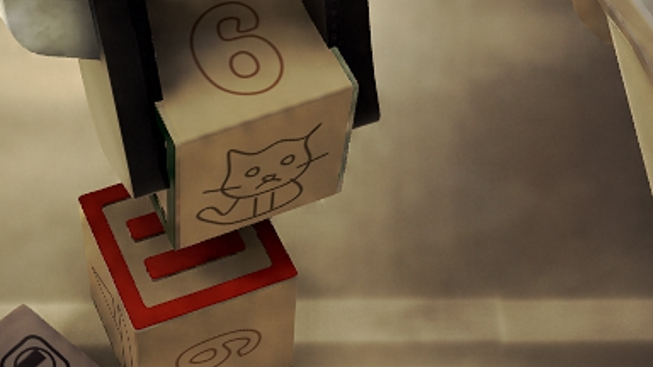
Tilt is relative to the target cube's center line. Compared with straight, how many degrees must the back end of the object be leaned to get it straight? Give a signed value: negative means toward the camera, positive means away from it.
+4.2°
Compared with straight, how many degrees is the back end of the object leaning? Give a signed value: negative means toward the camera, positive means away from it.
-4.2°
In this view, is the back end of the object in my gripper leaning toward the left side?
No
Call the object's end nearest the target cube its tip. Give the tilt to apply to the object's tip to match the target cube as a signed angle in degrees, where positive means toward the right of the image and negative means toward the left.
+1.9°
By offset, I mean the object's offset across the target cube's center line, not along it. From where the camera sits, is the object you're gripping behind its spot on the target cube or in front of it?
Behind
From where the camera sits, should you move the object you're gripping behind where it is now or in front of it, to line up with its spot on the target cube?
In front
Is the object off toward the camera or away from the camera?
away from the camera
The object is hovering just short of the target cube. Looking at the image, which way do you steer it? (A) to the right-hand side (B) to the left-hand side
B
